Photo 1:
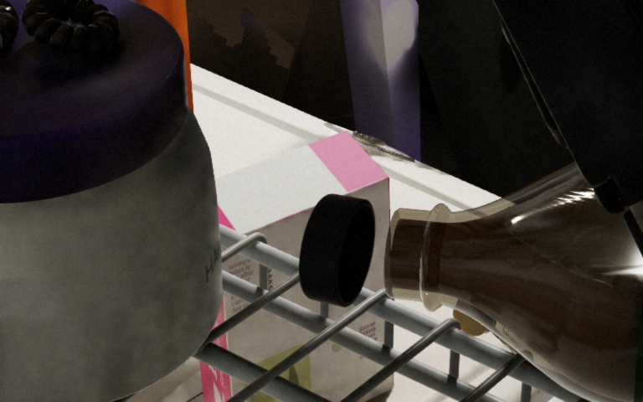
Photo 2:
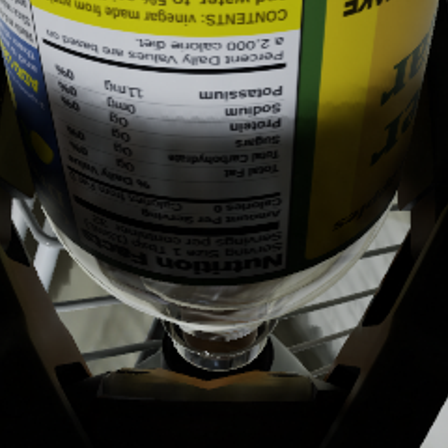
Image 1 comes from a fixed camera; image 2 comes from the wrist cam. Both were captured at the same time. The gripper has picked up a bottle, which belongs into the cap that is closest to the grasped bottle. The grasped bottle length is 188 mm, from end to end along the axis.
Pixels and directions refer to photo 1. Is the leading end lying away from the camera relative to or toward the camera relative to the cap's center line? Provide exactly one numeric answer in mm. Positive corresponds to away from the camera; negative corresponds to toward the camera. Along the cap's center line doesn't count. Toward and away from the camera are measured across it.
1

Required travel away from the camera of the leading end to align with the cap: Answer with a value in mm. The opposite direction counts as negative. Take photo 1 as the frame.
-1

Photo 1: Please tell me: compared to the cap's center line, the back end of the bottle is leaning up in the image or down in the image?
Up

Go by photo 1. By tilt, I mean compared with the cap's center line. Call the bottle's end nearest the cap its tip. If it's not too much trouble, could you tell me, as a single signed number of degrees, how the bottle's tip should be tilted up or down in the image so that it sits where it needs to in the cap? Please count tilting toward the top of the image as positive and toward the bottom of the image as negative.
+6°

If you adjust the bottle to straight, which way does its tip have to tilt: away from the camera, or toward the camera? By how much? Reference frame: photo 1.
Away from the camera, 7 degrees

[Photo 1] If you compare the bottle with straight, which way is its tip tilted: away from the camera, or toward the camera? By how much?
Toward the camera, 7 degrees

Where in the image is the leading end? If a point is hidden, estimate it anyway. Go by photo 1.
[392, 252]

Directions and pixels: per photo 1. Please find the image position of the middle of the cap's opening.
[356, 253]

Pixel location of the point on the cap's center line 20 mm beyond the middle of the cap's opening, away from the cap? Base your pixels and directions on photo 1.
[425, 267]

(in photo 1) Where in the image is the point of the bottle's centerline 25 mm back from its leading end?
[483, 261]

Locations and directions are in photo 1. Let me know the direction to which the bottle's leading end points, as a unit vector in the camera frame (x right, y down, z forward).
[-0.97, -0.09, 0.22]

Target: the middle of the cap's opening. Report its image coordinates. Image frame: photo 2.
[218, 347]

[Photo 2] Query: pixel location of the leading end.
[219, 331]

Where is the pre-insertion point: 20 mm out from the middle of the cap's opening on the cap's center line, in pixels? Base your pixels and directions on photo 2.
[227, 299]

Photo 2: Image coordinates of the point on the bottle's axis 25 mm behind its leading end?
[219, 273]

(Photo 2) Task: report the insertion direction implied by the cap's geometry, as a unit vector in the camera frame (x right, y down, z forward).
[-0.15, 0.82, 0.55]

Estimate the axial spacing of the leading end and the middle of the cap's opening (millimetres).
10

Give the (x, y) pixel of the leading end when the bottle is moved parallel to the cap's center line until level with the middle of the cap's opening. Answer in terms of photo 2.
[215, 353]

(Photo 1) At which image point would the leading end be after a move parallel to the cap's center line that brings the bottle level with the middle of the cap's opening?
[358, 246]
